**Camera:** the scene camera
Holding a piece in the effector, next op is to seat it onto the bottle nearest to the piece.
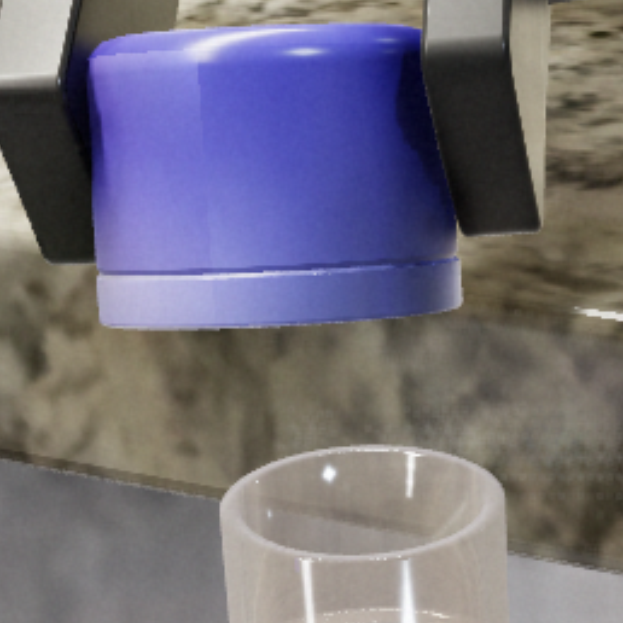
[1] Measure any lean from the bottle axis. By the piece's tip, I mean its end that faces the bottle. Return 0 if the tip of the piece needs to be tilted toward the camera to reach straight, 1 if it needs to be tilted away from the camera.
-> 1
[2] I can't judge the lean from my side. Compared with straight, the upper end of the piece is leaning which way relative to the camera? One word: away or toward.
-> away
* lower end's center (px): [282, 315]
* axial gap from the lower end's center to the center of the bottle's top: 18 mm
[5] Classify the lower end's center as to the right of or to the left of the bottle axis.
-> left
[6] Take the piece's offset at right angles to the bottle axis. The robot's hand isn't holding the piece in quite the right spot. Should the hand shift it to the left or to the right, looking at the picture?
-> It should shift it to the right.
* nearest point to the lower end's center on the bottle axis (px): [351, 308]
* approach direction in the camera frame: [0.01, 0.88, 0.48]
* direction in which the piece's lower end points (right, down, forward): [0.04, 0.98, 0.20]
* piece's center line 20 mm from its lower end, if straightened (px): [266, 84]
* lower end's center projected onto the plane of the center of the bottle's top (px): [296, 509]
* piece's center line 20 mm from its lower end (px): [265, 74]
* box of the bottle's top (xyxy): [219, 445, 504, 564]
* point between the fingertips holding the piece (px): [259, 177]
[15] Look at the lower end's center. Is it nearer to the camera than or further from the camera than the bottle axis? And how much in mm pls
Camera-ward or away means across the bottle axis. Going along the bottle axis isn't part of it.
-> nearer, 1 mm
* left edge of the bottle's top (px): [219, 510]
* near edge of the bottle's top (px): [368, 564]
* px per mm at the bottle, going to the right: 11.3
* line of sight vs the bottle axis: 66 degrees
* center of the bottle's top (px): [363, 502]
